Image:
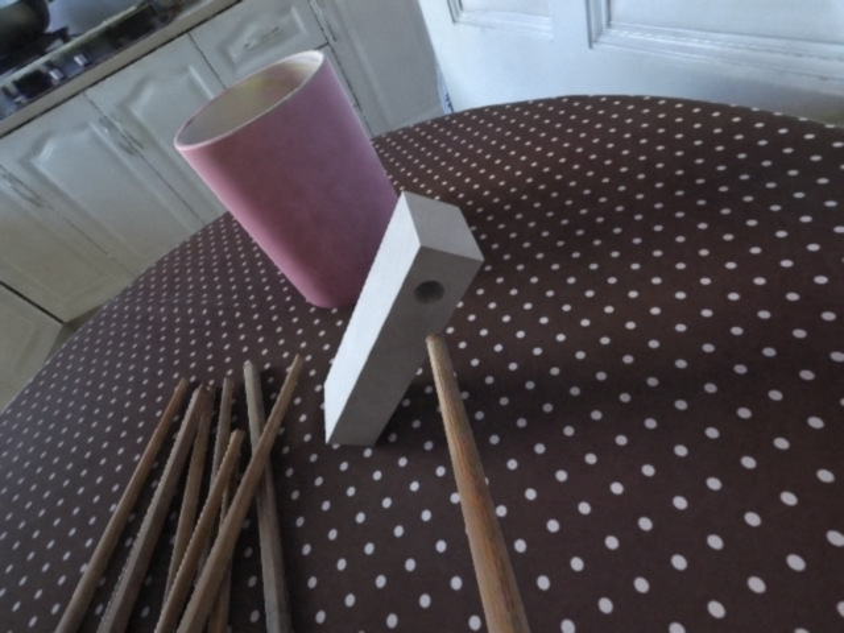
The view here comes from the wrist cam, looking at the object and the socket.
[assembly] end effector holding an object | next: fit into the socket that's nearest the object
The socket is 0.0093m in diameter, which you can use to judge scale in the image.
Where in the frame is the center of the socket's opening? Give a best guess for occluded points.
(429, 292)
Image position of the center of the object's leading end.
(434, 337)
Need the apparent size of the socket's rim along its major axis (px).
31
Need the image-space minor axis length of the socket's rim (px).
23
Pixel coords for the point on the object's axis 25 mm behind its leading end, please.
(454, 415)
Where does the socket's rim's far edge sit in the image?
(432, 303)
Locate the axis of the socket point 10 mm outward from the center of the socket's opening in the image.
(436, 315)
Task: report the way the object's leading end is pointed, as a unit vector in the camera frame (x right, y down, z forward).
[-0.17, -0.69, 0.71]
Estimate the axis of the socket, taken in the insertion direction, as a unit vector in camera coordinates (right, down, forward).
[-0.19, -0.69, 0.70]
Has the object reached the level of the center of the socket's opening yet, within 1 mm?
no
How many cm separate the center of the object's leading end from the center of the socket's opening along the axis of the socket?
1.63 cm
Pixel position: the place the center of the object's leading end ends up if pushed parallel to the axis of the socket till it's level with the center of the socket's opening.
(423, 298)
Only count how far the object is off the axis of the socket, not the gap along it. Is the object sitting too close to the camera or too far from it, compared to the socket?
Too far
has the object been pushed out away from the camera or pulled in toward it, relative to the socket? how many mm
pushed out away from the camera, 1.7 mm
